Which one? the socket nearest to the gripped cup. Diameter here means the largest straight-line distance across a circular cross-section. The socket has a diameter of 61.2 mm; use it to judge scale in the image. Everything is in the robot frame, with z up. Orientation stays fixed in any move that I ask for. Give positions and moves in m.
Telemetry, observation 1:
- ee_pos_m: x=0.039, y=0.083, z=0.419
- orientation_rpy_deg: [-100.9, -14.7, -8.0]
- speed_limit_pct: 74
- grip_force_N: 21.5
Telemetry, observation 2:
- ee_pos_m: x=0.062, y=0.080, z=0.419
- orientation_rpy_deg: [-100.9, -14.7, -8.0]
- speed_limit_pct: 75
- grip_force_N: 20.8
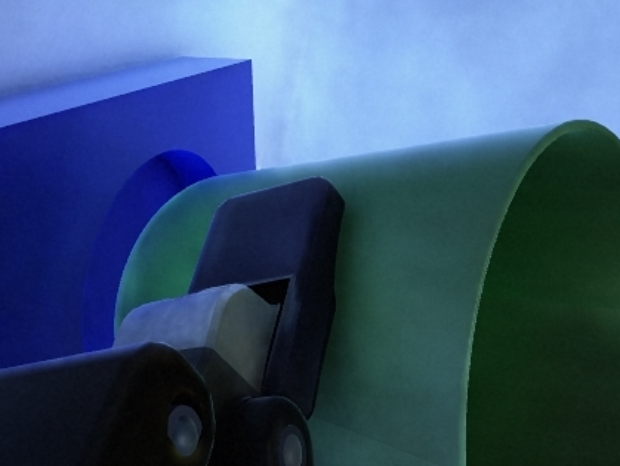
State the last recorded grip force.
20.8 N

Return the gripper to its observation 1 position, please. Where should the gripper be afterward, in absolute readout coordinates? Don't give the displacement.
x=0.039, y=0.083, z=0.419
